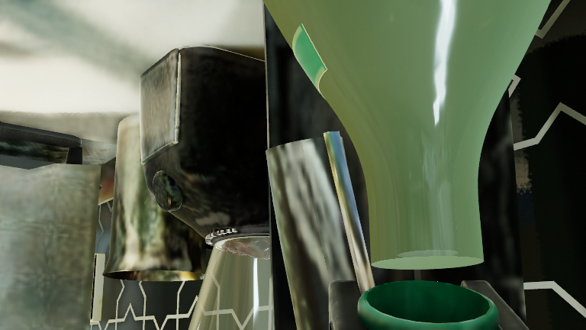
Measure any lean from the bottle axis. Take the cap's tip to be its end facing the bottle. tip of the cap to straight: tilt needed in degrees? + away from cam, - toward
+23°

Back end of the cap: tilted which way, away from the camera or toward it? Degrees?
Away from the camera, 23°

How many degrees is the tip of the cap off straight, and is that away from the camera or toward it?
23°, toward the camera

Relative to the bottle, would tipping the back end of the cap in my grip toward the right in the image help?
Yes
